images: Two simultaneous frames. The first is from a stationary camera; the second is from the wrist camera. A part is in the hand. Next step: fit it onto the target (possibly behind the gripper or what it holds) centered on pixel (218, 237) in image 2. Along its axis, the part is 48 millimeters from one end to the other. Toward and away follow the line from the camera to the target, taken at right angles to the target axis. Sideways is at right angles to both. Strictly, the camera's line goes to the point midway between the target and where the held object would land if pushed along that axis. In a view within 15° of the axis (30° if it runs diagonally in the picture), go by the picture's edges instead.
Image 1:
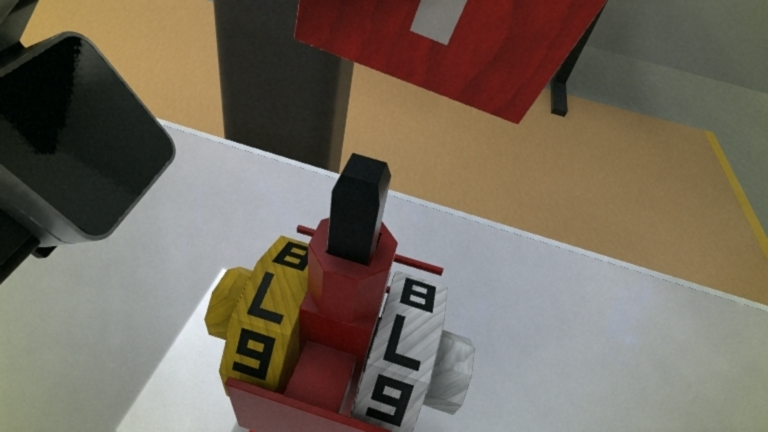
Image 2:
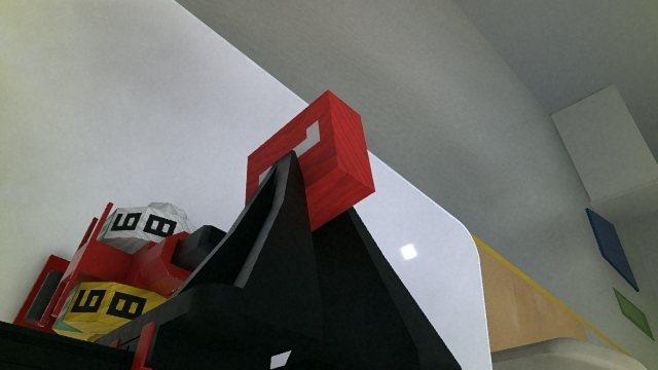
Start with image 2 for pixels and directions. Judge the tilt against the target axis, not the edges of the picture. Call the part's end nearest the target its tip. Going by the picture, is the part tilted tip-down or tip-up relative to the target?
tip-down

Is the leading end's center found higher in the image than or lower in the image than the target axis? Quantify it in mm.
higher, 2.7 mm

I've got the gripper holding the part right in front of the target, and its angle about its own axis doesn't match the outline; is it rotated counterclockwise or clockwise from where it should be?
It's rotated 10° counterclockwise from where it should be.

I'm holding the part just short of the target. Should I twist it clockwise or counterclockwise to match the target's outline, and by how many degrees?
Clockwise, 10 degrees.

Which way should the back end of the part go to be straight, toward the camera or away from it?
Toward the camera, by 9°.

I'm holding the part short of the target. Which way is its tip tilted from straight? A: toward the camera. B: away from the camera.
A

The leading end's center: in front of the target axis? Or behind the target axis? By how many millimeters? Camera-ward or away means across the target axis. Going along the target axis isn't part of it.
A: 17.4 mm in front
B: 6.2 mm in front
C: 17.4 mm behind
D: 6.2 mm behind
D

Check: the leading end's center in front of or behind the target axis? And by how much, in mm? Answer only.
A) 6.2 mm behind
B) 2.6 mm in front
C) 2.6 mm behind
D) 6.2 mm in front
A
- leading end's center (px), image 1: (416, 55)
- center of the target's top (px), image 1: (365, 168)
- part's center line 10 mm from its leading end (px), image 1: (438, 1)
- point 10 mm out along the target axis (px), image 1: (370, 133)
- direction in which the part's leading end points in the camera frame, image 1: [-0.29, 0.59, 0.76]
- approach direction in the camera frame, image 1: [-0.15, 0.68, 0.72]
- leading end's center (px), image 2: (263, 201)
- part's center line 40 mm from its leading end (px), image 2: (334, 149)
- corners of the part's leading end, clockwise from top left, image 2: (247, 156), (280, 176), (281, 251), (242, 233)
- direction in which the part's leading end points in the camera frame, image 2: [-0.72, 0.50, 0.48]
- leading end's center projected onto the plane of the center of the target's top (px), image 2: (224, 226)
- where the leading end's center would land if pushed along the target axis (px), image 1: (390, 179)
